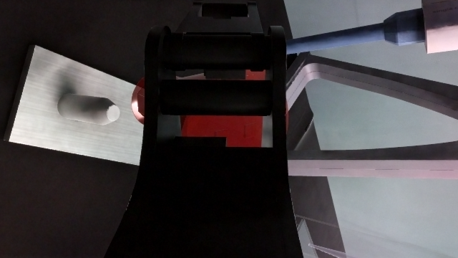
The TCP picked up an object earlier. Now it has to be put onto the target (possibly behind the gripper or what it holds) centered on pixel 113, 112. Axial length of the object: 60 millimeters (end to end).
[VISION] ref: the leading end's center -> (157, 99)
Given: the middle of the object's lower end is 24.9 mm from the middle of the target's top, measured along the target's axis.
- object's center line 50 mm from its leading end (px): (222, 128)
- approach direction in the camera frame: [-0.81, -0.12, 0.57]
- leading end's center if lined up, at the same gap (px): (148, 118)
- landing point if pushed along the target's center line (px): (122, 95)
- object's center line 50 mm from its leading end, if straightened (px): (245, 109)
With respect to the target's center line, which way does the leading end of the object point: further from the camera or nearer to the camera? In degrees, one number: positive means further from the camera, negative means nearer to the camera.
13.1
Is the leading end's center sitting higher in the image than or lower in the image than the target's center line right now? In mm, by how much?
higher, 9.1 mm
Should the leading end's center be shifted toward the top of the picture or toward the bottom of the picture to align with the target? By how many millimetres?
down, 9.1 mm
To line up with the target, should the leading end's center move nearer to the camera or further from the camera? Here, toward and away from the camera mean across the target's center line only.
nearer
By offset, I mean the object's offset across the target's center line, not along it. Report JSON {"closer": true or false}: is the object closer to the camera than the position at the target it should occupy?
{"closer": false}
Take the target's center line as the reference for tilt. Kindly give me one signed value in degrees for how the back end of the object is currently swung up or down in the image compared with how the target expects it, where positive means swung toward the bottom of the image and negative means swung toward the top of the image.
+9.6°
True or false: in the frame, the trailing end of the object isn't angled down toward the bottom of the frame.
False
